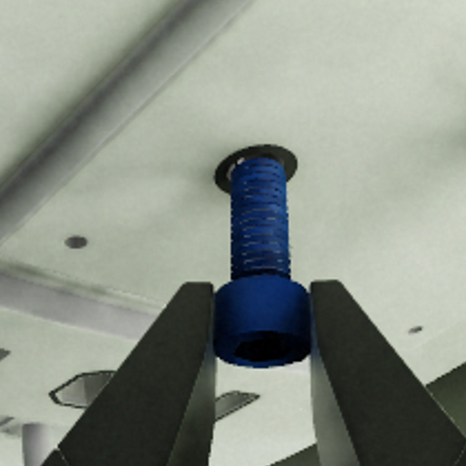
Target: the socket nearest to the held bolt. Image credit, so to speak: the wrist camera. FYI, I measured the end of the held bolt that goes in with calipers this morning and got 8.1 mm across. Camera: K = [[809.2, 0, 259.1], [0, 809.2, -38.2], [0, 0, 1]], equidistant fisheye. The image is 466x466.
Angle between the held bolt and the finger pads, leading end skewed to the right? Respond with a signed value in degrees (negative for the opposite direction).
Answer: -1
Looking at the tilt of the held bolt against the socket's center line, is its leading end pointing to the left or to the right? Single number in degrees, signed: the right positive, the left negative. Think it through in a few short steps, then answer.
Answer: Leading end at (258, 174)
20 mm back along its center line: (261, 294)
If it were straight, that would be at (288, 291)
The difference has a component of 27.2 px to the left
At about 7.61 px/mm, that's 27.2 / 7.61 = 3.6 mm
Its rear end leans asin(3.6 / 20) = 10° that way, so its leading end points to the right
Final answer: 10
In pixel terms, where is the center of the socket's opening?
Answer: (256, 171)
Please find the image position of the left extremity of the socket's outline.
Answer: (227, 178)
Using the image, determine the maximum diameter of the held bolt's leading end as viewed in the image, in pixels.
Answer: 55
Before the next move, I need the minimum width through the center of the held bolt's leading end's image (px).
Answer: 32
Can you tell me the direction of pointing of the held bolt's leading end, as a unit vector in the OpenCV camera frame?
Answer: [-0.02, -0.63, 0.78]
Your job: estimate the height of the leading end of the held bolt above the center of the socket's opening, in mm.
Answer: 1.8
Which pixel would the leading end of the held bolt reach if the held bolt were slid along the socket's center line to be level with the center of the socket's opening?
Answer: (256, 164)
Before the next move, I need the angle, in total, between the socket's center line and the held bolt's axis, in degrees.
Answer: 10
